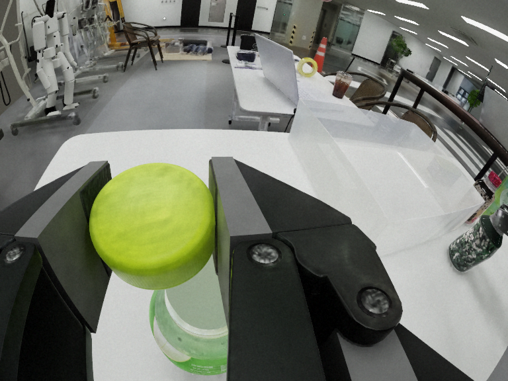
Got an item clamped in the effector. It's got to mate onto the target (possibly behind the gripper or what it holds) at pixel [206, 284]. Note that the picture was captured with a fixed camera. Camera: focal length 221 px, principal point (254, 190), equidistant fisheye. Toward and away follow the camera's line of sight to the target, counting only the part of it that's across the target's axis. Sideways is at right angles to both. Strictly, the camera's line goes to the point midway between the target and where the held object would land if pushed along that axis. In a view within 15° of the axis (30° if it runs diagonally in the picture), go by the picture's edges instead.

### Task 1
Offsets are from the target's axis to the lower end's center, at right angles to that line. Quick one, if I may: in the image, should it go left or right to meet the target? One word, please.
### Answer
right
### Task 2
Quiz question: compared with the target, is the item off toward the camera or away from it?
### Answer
Away from it
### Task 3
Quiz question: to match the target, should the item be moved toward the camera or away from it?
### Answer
Toward it
